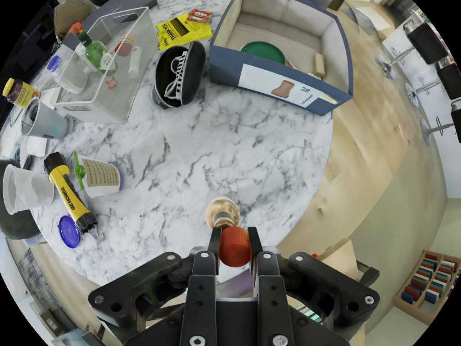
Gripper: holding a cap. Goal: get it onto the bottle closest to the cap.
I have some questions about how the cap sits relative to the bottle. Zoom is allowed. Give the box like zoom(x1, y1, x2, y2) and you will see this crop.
zoom(180, 170, 280, 270)
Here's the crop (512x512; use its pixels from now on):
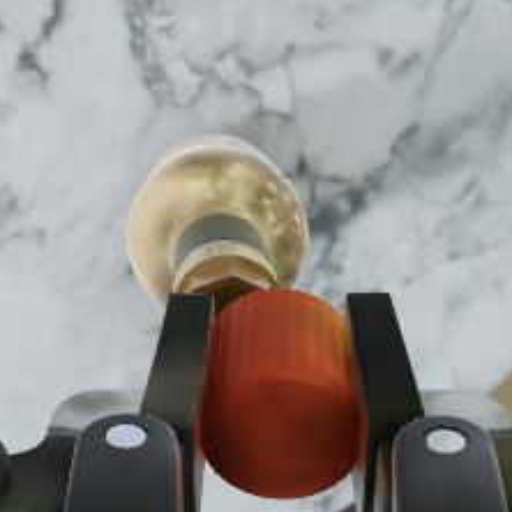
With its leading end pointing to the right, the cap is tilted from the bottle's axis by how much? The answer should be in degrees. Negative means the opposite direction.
9
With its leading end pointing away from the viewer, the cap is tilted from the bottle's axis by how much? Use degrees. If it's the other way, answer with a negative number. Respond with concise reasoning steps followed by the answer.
Leading end at x=281, y=352
20 mm back along its center line: x=280, y=428
If it were straight, that would be at x=296, y=396
The difference has a component of 29.5 px away from the viewer
At about 6.75 px/mm, that's 29.5 / 6.75 = 4.4 mm
Its rear end leans asin(4.4 / 20) = 13° that way, so its leading end points toward the viewer
So: -13
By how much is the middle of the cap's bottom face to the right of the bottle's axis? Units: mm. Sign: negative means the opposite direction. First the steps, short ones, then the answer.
Leading end at x=281, y=352, bottle at x=231, y=328
Gap along the axis ≈ 16.2 mm
Pushed straight on, it lands at x=272, y=324
Its miss has a component of 40.8 px to the right
Scale that way ≈ 5.84 px/mm
Offset = 40.8 / 5.84 = 7.0 mm
So: 7.0
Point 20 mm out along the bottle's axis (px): x=236, y=364
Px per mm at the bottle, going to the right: 5.8
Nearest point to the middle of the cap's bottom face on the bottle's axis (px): x=235, y=357
